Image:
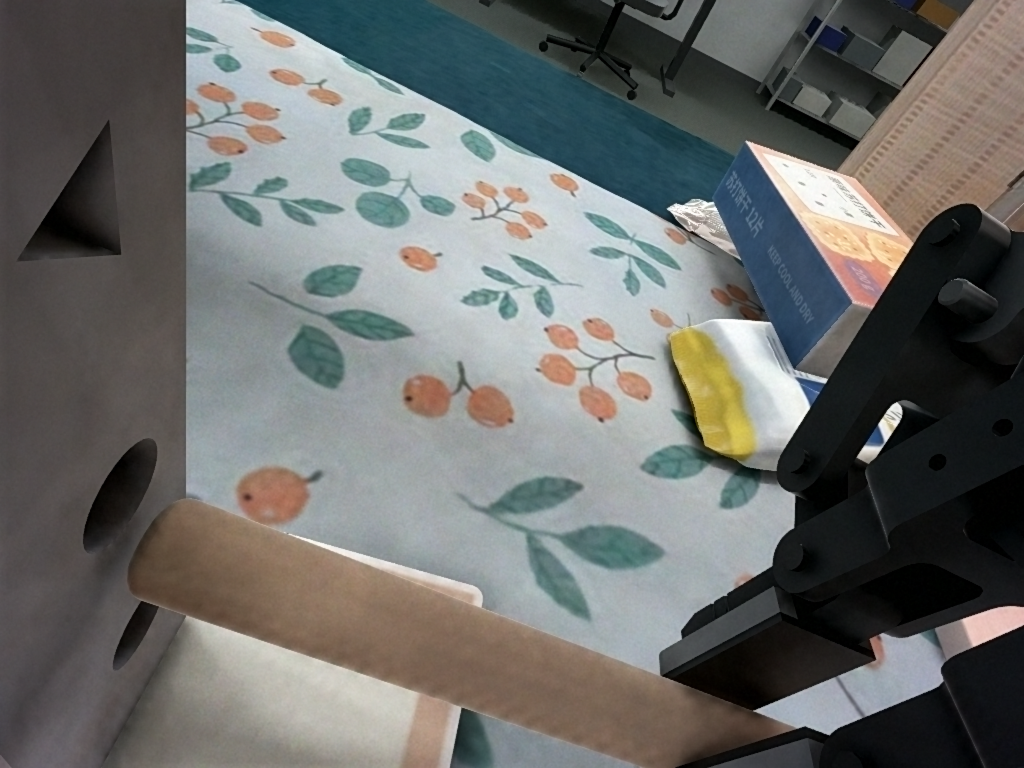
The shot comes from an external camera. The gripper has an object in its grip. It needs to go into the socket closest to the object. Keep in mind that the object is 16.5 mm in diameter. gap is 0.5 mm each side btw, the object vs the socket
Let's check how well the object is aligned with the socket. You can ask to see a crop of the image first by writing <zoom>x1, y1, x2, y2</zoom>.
<zoom>0, 248, 520, 768</zoom>
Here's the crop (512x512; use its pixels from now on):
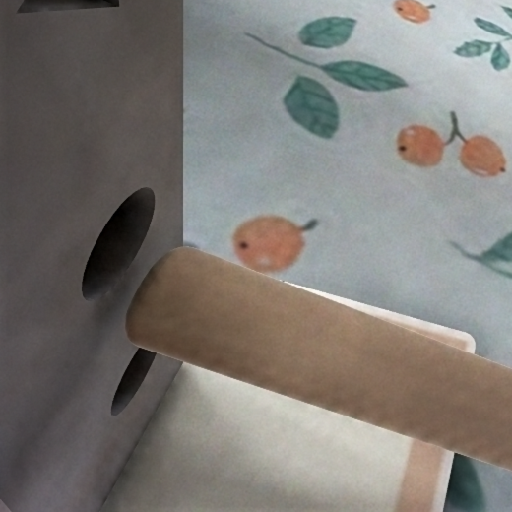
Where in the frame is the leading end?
[139, 285]
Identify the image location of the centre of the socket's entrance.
[121, 242]
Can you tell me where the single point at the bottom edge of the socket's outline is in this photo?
[89, 301]
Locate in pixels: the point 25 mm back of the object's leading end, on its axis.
[288, 338]
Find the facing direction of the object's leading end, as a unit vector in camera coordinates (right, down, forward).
[-0.87, -0.43, -0.23]
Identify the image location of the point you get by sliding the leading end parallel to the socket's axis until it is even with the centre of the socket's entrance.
[123, 280]
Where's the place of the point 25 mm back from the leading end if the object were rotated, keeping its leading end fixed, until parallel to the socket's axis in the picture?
[291, 332]
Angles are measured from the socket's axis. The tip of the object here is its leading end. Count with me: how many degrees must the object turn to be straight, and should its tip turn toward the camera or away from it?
6 degrees, away from the camera.
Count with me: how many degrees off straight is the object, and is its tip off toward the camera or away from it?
6 degrees, toward the camera.
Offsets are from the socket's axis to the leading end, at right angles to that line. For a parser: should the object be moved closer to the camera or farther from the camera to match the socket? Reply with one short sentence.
It should be moved closer to the camera.
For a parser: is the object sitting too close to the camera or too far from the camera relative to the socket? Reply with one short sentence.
It is too far from the camera.
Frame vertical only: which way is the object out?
Toward the bottom
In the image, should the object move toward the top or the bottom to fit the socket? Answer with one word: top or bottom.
top
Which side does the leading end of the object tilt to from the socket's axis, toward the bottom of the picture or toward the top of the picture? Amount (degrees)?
up, 3 degrees
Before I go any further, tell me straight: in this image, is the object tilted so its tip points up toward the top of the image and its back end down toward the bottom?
Yes
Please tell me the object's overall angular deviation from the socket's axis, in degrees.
7 degrees
